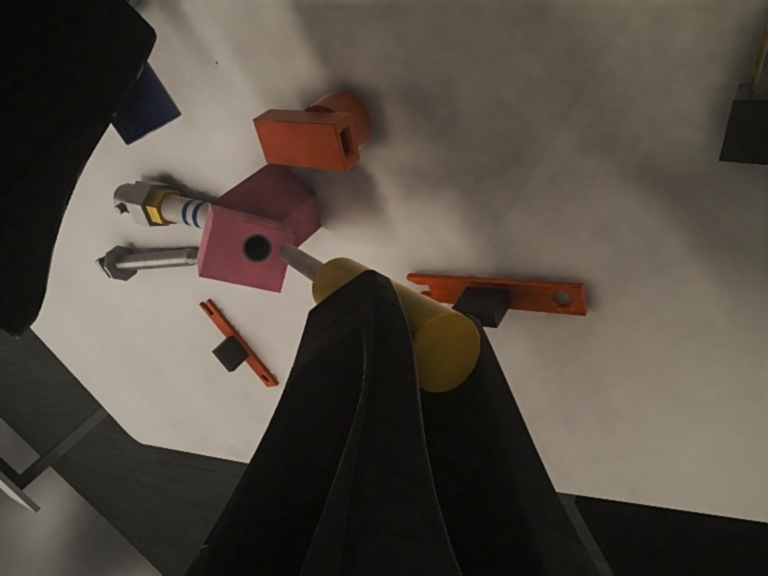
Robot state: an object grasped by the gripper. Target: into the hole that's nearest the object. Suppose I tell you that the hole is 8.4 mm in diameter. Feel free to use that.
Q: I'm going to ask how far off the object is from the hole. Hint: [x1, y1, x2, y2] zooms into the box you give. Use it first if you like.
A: [200, 180, 330, 310]
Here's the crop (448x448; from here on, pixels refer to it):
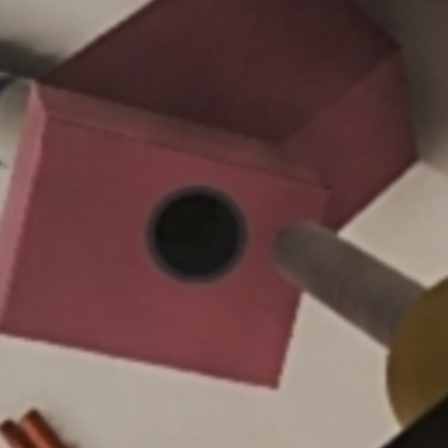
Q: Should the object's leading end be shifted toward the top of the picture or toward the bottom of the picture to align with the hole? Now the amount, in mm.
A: 1 mm down
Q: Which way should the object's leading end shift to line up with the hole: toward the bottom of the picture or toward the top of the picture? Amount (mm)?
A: 1 mm down
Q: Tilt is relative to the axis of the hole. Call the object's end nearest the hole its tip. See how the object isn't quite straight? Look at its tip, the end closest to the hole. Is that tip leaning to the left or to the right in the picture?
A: Left
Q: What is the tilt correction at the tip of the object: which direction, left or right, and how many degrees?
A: Right, 7°
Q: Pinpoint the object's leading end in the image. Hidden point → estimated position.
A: (286, 241)
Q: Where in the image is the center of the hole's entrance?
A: (197, 234)
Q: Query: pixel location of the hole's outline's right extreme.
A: (239, 232)
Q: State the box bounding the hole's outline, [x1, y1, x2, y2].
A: [154, 193, 239, 275]
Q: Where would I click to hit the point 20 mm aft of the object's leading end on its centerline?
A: (350, 282)
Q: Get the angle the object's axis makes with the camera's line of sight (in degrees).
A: 19
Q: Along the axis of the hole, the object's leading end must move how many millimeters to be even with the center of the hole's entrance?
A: Unclear from nearly end-on: about 7 to 27 mm. A side view would help.
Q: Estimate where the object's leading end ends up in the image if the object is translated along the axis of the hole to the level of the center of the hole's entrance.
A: (271, 224)
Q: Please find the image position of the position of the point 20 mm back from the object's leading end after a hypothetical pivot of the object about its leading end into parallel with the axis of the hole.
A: (324, 283)
